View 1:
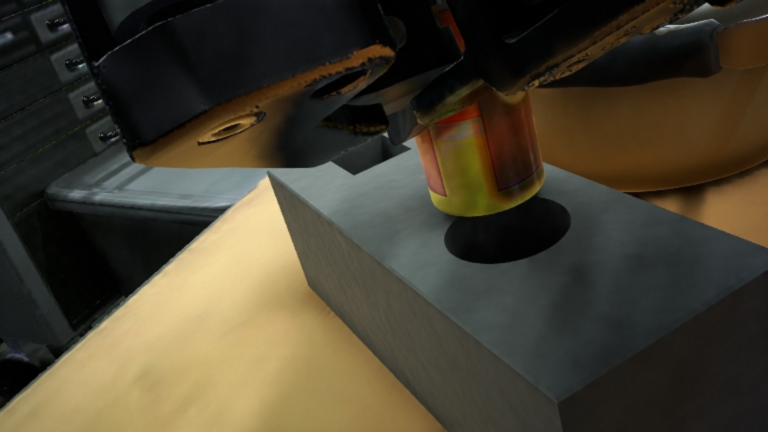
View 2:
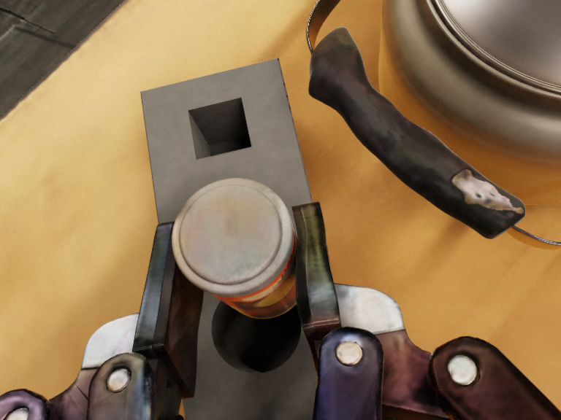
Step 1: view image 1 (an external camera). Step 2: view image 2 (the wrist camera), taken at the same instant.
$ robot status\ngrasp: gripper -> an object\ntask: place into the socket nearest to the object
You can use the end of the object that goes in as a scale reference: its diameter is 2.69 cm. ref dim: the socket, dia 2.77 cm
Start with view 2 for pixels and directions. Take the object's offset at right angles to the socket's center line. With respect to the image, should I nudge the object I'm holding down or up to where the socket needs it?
down

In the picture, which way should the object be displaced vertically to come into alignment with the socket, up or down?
Down

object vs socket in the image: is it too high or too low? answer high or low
high

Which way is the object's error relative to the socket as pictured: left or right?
Right

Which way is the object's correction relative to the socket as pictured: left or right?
Left
